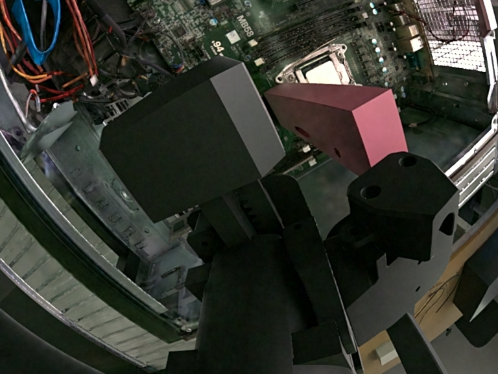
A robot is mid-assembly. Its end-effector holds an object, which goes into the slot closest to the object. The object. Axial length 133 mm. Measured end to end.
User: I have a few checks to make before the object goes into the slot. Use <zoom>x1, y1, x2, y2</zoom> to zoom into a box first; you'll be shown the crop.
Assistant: <zoom>250, 110, 350, 210</zoom>
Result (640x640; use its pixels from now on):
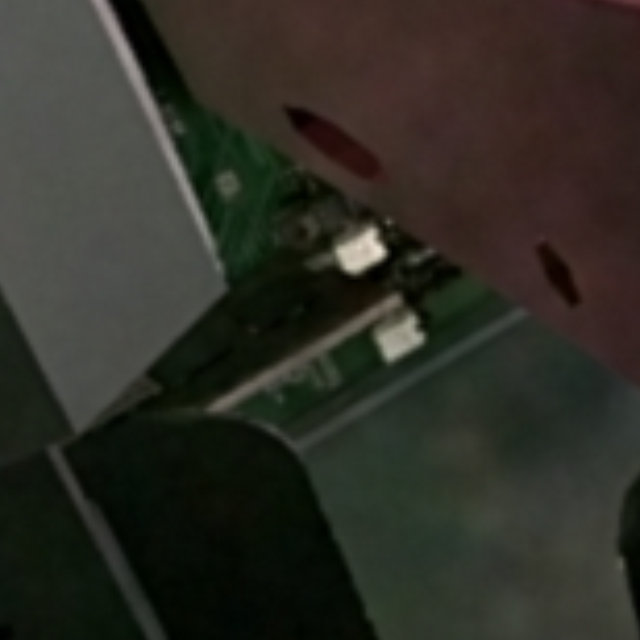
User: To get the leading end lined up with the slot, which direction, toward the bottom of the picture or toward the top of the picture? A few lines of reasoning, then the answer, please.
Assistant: Leading end at (343, 271), slot at (333, 143)
Gap along the axis ≈ 7.3 mm
Pushed straight in, it lands at (388, 244)
Its miss has a component of 115.3 px toward the bottom of the picture
Scale that way ≈ 7.49 px/mm
Offset = 115.3 / 7.49 = 15.4 mm
Answer: Up
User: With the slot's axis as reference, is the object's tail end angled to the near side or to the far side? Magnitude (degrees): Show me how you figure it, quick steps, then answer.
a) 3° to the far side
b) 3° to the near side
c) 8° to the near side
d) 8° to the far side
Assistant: If it were straight, the object would be seen about 80° from end-on
It's seen about 72° from end-on
Its tail end leans 80 - 72 = 8° to the near side, so its leading end points to the far side
Answer: c
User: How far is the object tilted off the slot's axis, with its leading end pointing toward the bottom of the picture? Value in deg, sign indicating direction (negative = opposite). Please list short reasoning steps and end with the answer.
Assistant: Leading end at (343, 271)
30 mm back along its center line: (155, 383)
If it were straight, that would be at (152, 384)
The difference has a component of 1.0 px toward the top of the picture
At about 7.58 px/mm, that's 1.0 / 7.58 = 0.1 mm
Its tail end leans asin(0.1 / 30) = 0° that way
Answer: 0
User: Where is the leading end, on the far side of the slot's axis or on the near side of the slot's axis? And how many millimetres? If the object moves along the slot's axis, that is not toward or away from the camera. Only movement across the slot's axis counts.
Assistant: Hard to tell from this view: probably between 4.0 mm to the near side and 7.0 mm to the far side. I'd look again from closer, or from another side.
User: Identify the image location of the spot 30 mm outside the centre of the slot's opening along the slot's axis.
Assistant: (141, 256)
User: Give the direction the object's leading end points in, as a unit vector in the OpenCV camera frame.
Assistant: [0.86, -0.51, 0.06]
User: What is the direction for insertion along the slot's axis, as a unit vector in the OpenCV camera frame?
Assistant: [0.86, -0.51, -0.08]
